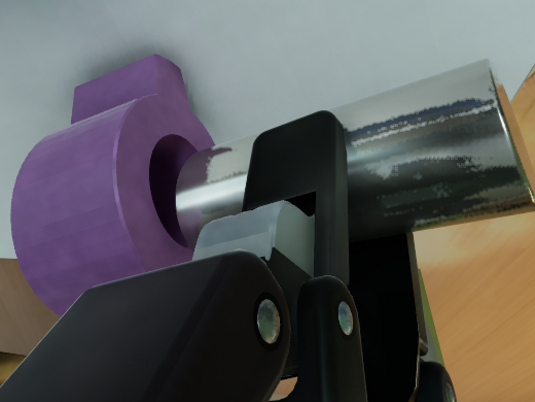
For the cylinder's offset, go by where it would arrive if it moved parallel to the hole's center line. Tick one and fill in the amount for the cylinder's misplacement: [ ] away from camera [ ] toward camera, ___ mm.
Toward camera, 1.0 mm

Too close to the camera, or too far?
Too close.

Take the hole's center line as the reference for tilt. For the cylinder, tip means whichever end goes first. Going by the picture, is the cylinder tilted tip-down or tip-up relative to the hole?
tip-up

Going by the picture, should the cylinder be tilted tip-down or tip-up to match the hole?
tip-down

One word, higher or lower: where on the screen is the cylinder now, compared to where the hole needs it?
lower

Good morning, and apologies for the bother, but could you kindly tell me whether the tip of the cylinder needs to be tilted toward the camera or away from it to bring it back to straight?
Toward

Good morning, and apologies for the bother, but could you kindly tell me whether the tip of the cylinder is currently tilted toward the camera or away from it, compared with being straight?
Away
